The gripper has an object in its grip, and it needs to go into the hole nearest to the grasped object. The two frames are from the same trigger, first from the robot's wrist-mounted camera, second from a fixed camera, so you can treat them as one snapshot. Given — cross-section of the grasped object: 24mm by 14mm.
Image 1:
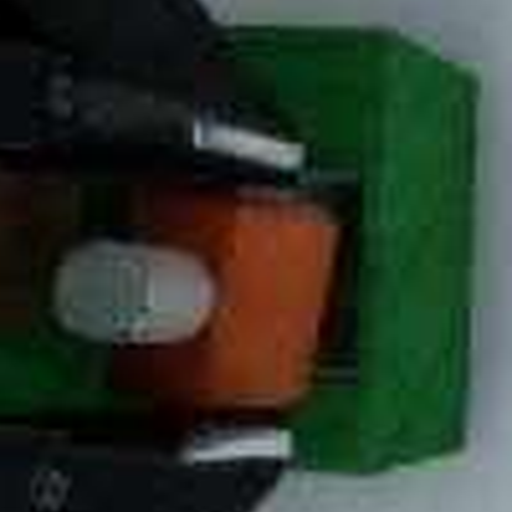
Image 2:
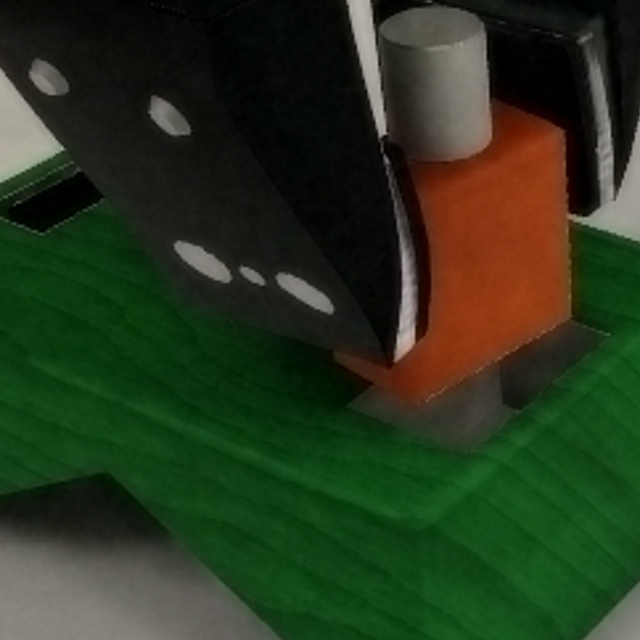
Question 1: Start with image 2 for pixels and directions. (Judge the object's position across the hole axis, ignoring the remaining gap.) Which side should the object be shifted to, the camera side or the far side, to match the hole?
The far side, 2.5 mm.
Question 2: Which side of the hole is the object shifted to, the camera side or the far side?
The camera side, 2.5 mm.
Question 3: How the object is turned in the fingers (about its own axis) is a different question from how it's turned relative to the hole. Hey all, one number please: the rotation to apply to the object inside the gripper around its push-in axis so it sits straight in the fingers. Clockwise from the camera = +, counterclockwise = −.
-10°
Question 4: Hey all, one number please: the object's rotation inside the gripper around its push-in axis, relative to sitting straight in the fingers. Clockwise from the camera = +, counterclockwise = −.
10°
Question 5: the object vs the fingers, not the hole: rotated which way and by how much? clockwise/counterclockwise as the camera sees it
clockwise, 10°
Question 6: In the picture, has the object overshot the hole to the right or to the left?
It has overshot to the left.
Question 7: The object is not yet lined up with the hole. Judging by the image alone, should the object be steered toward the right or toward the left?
Toward the right
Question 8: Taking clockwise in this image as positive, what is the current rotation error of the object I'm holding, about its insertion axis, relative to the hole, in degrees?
+10°
